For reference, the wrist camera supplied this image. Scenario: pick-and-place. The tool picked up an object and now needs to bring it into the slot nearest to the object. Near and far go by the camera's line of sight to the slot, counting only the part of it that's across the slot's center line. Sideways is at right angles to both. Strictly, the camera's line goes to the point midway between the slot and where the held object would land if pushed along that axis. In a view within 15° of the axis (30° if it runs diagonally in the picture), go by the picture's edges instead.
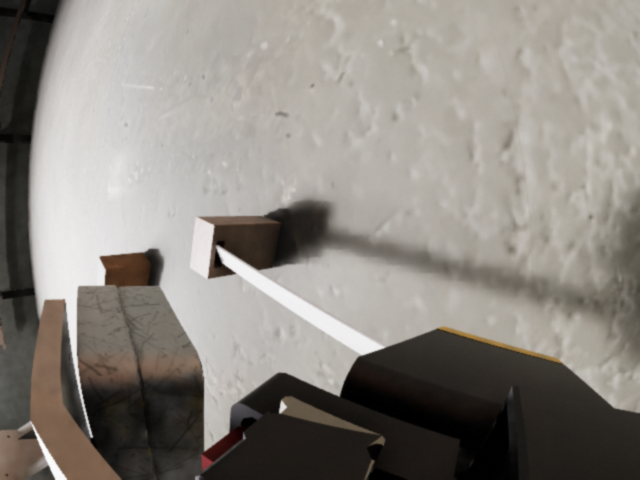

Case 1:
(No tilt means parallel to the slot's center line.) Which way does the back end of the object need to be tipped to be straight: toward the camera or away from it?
The back end needs to be tipped away from the camera.

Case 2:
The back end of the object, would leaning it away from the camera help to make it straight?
Yes

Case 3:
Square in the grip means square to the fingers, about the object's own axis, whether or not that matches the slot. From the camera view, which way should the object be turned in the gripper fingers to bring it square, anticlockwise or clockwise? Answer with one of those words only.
clockwise

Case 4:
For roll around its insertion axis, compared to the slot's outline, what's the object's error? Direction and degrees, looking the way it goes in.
Counterclockwise 28°

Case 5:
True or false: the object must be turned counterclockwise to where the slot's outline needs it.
False
